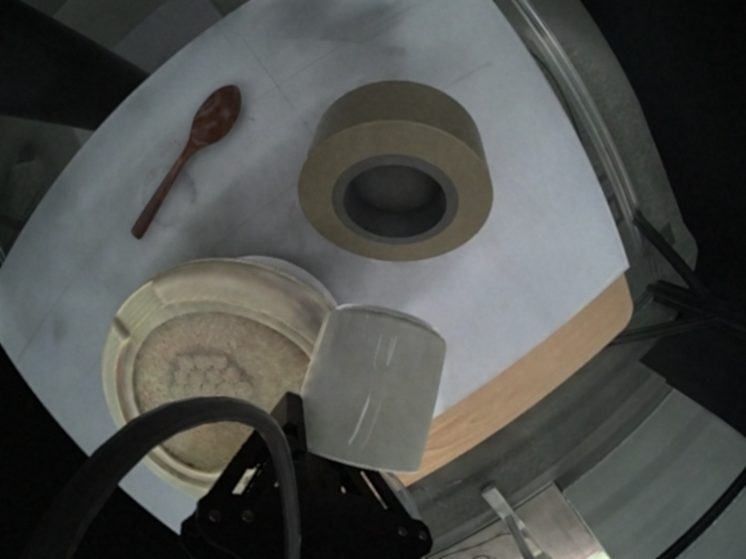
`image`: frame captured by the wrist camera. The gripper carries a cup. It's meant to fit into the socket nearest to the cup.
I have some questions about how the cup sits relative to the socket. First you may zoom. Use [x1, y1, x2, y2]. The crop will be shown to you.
[200, 119, 640, 559]
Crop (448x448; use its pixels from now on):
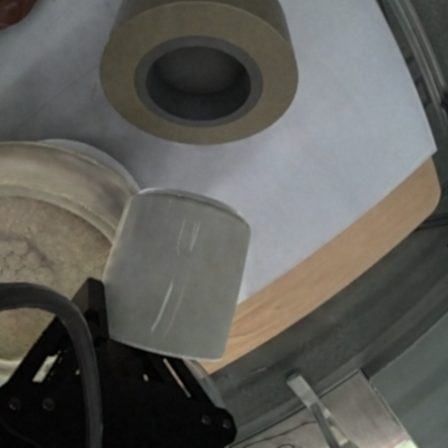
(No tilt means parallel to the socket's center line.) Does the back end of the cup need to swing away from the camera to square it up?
No
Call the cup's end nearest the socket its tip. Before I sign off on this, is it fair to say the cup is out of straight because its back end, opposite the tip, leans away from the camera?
Yes
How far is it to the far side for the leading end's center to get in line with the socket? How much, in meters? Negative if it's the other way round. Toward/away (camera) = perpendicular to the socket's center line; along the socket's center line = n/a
-0.001
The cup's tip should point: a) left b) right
a
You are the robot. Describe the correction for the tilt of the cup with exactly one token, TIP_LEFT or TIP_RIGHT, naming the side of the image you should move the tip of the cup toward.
TIP_LEFT
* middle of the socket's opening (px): [198, 87]
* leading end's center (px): [191, 209]
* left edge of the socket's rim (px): [145, 84]
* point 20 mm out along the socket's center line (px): [196, 111]
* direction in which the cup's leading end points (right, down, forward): [0.25, -0.89, 0.37]
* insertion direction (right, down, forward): [0.08, -0.84, 0.54]
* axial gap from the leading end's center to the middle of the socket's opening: 0.083 m
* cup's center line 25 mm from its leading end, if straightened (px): [187, 257]
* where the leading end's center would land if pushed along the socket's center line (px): [198, 87]
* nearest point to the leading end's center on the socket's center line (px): [191, 209]
